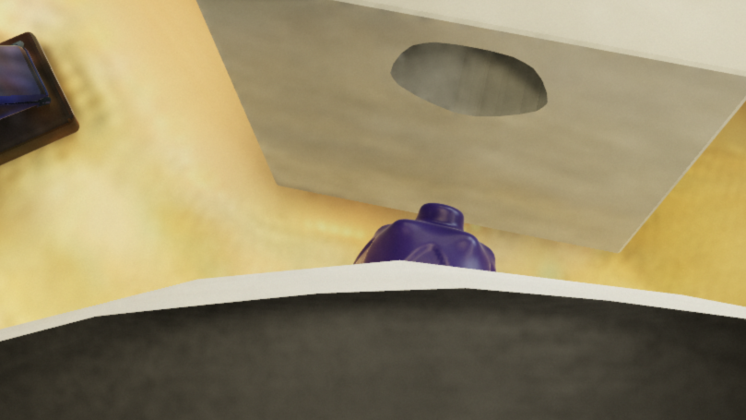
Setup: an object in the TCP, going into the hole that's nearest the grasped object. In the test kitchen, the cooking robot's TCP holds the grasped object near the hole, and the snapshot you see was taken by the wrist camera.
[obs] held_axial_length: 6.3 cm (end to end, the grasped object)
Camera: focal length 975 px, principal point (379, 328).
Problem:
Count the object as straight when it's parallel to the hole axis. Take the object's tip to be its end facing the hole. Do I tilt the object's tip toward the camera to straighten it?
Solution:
No.
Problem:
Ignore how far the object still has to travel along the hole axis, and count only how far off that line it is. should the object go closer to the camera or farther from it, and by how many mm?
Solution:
farther from the camera, 1.9 mm
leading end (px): (443, 205)
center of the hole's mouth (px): (469, 82)
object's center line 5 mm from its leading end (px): (436, 236)
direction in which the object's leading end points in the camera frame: [0.23, -0.97, 0.05]
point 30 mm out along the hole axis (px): (431, 260)
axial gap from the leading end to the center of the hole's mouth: 21.5 mm
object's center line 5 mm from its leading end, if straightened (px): (437, 236)
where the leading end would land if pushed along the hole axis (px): (471, 77)
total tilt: 6 degrees
